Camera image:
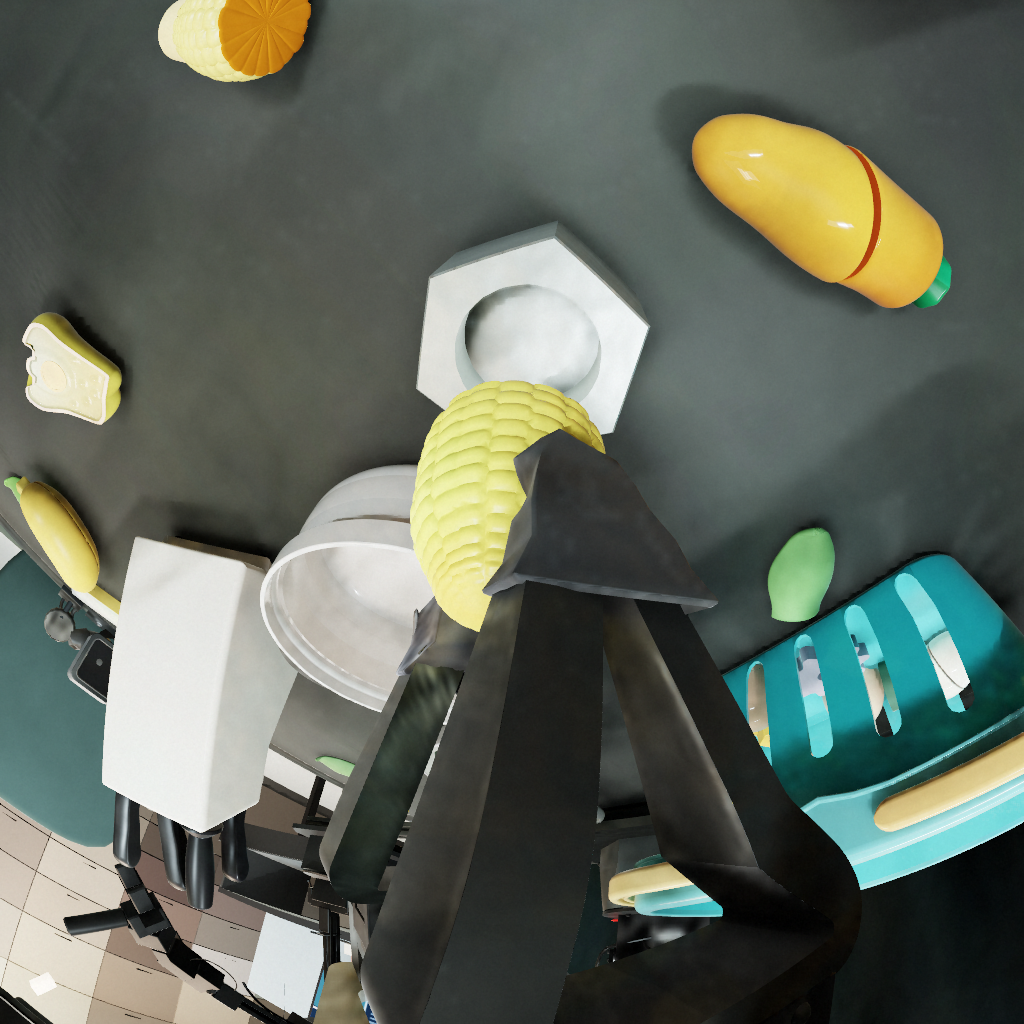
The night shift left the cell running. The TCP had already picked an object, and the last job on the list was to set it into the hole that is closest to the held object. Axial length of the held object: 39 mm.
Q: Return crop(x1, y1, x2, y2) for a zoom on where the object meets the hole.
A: crop(350, 180, 750, 580)
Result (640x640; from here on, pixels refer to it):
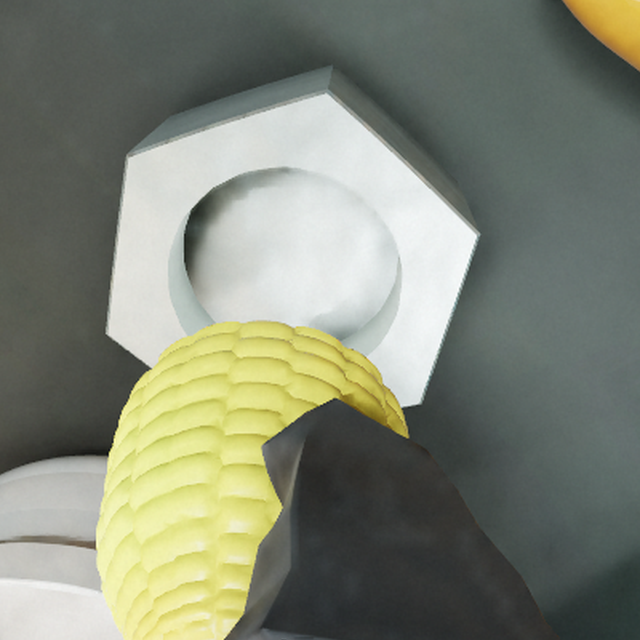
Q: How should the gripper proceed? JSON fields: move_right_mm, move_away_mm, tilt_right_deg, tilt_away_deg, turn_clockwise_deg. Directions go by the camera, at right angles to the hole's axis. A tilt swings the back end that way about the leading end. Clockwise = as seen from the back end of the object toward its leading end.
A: {"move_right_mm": -1.9, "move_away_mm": -6.9, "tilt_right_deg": -1, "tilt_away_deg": -5, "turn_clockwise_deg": 0}
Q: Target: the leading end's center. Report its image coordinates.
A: (263, 441)
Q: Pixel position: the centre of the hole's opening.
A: (283, 283)
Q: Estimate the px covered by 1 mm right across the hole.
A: 6.2
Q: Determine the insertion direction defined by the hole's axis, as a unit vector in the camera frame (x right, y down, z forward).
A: [0.11, -0.64, 0.76]
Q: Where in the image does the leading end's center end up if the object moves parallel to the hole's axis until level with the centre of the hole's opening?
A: (286, 322)
